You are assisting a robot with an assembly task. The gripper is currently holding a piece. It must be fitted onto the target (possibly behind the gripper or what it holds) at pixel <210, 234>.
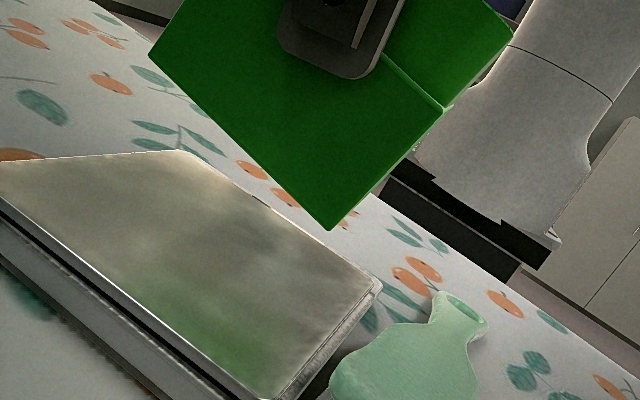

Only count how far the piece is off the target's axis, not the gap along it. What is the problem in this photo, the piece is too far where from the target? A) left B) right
B

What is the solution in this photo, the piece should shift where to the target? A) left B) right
A

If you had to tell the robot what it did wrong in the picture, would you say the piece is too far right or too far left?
I'd say it's too far right.

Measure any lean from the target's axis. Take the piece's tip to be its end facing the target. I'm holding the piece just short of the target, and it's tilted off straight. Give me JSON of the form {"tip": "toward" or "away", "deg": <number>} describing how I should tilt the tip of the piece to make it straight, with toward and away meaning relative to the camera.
{"tip": "toward", "deg": 4.3}

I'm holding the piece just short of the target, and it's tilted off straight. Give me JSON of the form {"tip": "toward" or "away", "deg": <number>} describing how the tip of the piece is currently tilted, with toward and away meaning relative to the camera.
{"tip": "away", "deg": 4.3}

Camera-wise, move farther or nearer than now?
Farther

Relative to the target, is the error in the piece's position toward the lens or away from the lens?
Toward the lens

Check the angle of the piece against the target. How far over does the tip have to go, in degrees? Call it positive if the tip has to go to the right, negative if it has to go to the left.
+11.6°

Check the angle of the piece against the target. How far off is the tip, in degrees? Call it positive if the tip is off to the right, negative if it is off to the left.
-11.6°
